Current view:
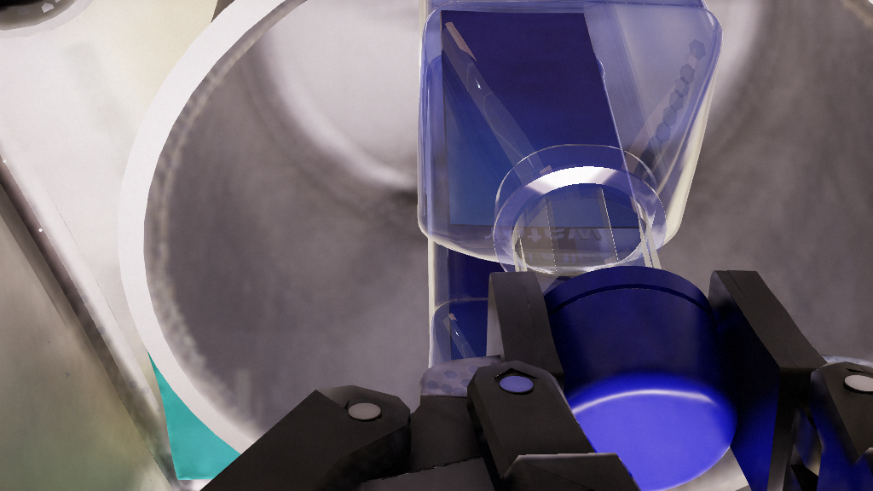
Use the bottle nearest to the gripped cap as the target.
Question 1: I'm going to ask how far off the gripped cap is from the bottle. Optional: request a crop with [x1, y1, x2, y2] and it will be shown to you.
[410, 120, 780, 490]
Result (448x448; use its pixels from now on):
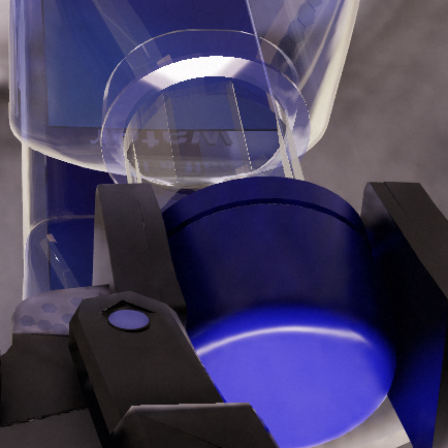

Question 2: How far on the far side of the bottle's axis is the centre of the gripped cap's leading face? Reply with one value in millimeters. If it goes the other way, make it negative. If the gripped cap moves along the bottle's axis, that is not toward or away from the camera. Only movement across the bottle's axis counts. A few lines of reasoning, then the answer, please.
Leading end at (251, 259), bottle at (223, 237)
Gap along the axis ≈ 5.2 mm
Pushed straight on, it lands at (245, 232)
Its miss has a component of 0.2 px closer to the camera
Scale that way ≈ 5.04 px/mm
Offset = 0.2 / 5.04 = 0.0 mm
Answer: 0.0

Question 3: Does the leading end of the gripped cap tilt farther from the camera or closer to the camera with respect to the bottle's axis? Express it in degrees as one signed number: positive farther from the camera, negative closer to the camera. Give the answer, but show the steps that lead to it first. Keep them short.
If it were straight, the gripped cap would be seen about 46° from end-on
It's seen about 49° from end-on
Its tail end leans 49 - 46 = 3° farther from the camera, so its leading end points closer to the camera
Answer: -3

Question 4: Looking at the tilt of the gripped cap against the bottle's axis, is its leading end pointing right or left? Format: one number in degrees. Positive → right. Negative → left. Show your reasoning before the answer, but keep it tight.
Leading end at (251, 259)
20 mm back along its center line: (272, 377)
If it were straight, that would be at (275, 373)
The difference has a component of 3.4 px left
At about 8.09 px/mm, that's 3.4 / 8.09 = 0.4 mm
Its tail end leans asin(0.4 / 20) = 1° that way, so its leading end points right
Answer: +1
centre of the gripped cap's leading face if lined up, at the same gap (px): (228, 263)
